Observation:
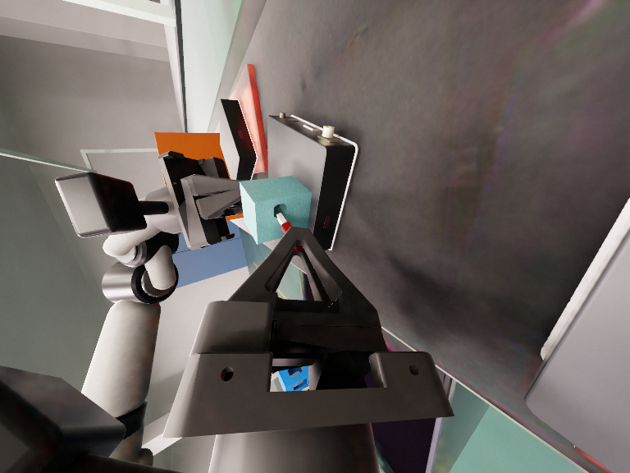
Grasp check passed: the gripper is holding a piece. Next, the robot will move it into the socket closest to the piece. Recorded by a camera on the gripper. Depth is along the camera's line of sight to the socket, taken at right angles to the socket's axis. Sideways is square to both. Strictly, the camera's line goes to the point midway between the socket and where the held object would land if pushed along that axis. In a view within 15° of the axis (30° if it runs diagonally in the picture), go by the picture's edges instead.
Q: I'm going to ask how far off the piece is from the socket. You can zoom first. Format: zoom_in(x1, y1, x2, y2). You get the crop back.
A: zoom_in(240, 160, 340, 260)
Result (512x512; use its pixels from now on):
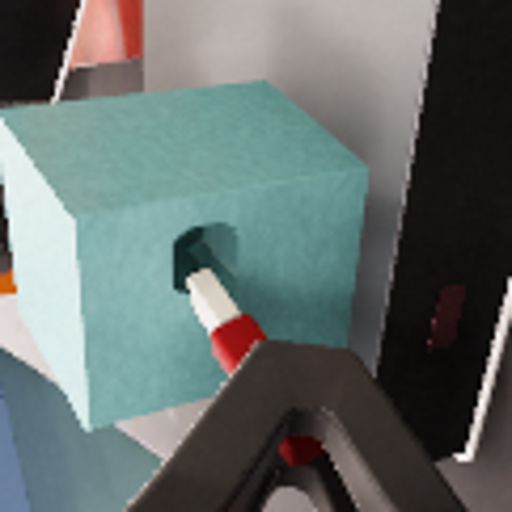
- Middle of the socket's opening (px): (206, 259)
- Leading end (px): (201, 289)
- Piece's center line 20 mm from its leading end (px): (263, 379)
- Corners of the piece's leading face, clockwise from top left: (186, 275), (208, 266), (215, 301), (194, 310)
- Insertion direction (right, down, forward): [-0.53, -0.58, 0.62]
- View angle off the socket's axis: 39°
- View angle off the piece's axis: 50°
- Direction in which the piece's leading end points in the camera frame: [-0.53, -0.69, 0.49]
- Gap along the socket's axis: 1.2 mm
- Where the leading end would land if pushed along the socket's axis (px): (197, 284)
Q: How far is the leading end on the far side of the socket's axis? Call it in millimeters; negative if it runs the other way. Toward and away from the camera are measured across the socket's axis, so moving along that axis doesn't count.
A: 2.9
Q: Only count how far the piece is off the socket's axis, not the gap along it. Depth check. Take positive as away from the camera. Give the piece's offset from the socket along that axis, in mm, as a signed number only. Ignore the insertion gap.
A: +2.9
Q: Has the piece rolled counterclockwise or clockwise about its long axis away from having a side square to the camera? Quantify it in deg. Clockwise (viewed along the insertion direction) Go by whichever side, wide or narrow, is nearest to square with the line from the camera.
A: 15° clockwise
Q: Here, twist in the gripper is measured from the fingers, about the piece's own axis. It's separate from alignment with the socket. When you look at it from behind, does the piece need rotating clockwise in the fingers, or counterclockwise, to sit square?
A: clockwise
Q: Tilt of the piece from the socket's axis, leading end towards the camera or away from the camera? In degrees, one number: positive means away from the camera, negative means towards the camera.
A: -9
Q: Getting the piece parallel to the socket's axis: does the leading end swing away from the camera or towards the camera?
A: Away
